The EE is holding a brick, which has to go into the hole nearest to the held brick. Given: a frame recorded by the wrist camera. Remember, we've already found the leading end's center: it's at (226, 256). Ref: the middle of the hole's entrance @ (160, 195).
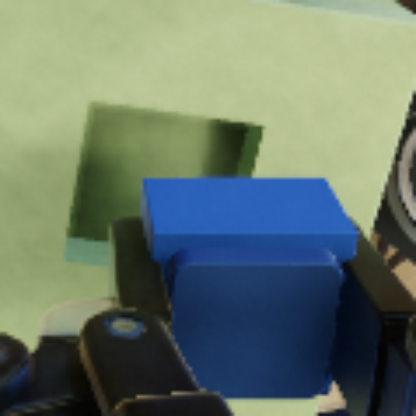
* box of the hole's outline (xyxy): [62, 100, 264, 282]
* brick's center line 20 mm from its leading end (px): (247, 320)
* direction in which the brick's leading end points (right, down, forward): [-0.01, -0.46, 0.89]
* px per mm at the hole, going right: 4.9
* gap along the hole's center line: 25.7 mm
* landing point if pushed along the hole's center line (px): (204, 201)
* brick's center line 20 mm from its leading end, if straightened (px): (248, 311)

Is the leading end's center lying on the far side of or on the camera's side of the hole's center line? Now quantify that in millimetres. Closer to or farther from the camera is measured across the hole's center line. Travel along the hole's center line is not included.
far side, 4.5 mm

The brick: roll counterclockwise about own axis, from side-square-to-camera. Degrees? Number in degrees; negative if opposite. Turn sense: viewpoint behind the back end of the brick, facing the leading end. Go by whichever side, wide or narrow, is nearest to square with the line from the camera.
-20.0

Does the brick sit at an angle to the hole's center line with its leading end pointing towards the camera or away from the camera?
towards

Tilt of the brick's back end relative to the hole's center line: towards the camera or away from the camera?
away

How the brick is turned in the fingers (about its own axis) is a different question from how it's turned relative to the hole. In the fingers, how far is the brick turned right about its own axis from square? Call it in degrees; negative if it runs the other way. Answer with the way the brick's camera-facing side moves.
+0.4

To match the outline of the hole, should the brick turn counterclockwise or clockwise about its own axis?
clockwise
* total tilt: 5.0°
